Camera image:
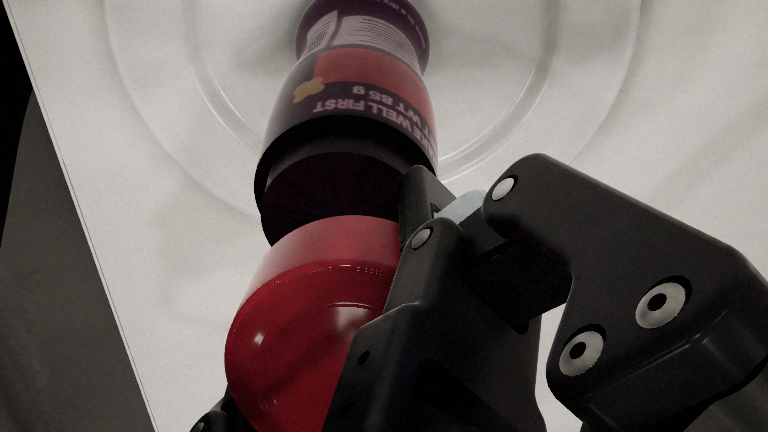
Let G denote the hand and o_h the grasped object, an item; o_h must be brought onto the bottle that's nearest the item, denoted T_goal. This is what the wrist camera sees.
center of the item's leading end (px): (357, 316)
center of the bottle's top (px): (343, 221)
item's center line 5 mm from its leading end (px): (355, 328)
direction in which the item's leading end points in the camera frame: [0.04, -0.41, 0.91]
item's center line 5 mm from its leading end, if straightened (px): (356, 332)
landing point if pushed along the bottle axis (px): (363, 230)
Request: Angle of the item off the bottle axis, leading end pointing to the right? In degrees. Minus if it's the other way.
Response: 2
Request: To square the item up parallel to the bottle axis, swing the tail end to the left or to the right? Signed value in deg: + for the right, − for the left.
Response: 2
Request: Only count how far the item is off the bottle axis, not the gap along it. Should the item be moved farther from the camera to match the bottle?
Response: No
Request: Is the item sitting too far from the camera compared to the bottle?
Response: Yes
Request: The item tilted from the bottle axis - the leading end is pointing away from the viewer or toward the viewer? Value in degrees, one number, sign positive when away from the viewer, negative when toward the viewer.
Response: 13
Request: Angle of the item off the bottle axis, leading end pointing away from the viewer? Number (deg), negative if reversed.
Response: 13
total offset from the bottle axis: 5.8 mm
